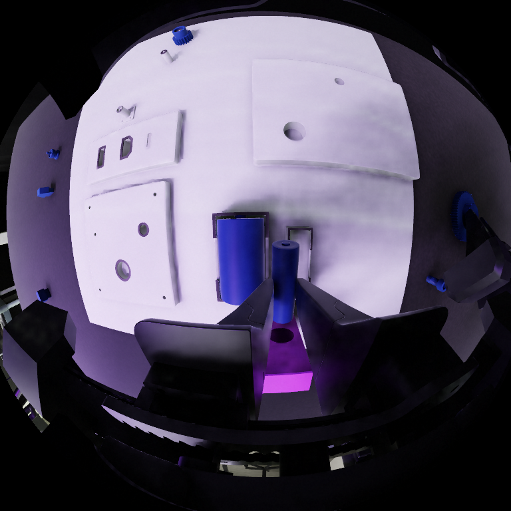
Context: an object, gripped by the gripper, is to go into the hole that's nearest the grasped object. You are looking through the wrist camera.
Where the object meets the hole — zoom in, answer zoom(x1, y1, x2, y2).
zoom(180, 250, 340, 410)
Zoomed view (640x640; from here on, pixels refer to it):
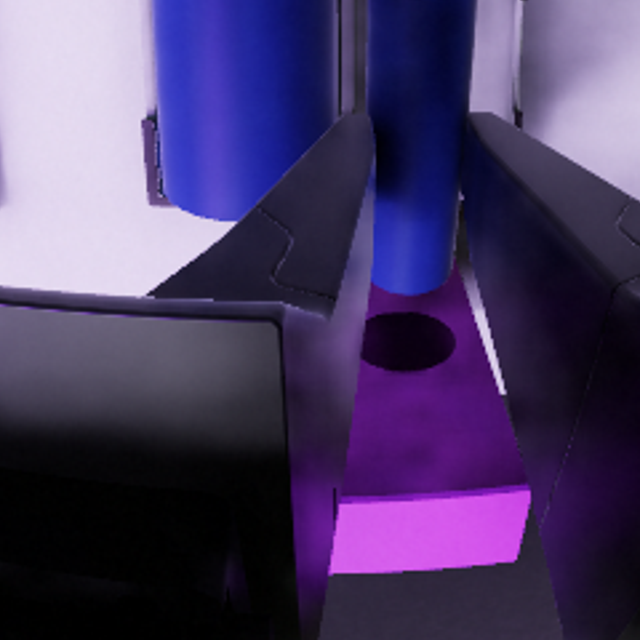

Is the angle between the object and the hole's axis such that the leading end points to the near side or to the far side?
Far side

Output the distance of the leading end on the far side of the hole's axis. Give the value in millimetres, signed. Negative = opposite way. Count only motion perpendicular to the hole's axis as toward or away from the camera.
-7.5

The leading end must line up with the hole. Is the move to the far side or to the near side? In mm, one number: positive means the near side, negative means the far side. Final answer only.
-7.5

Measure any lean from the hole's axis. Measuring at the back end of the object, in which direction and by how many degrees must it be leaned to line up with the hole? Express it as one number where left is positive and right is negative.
+2°

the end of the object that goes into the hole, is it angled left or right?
left

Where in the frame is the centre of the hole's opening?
(403, 340)

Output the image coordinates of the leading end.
(407, 266)

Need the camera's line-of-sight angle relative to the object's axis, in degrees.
48°

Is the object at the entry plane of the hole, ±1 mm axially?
No

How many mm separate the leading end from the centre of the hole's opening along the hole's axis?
20.1 mm

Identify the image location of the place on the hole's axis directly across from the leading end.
(407, 244)

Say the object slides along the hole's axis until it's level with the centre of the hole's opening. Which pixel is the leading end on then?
(402, 364)

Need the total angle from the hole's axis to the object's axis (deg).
12°
